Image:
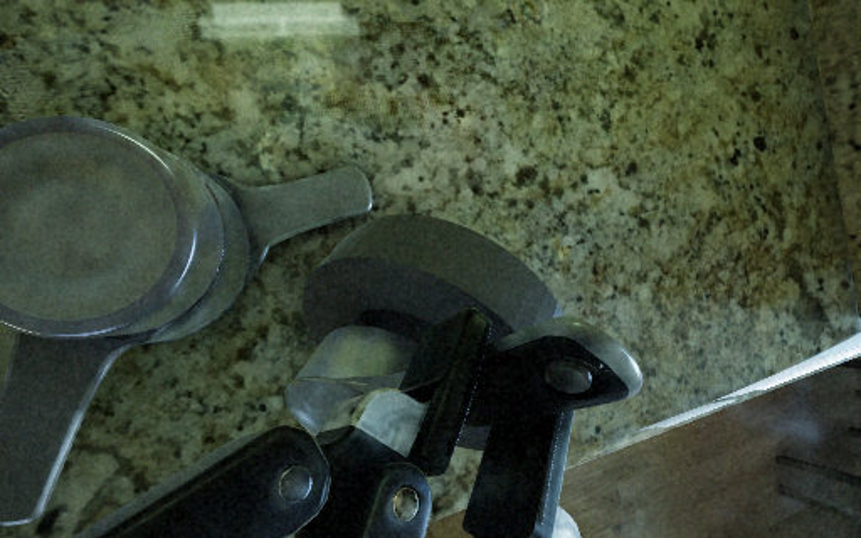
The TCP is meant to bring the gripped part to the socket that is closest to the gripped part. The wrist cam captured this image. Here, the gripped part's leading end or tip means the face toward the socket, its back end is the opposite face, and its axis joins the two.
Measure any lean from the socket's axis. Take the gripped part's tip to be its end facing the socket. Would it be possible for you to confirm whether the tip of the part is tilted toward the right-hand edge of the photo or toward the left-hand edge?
It is tilted toward the left-hand edge.
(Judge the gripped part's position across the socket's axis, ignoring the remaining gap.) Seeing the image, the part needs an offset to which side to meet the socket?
The right
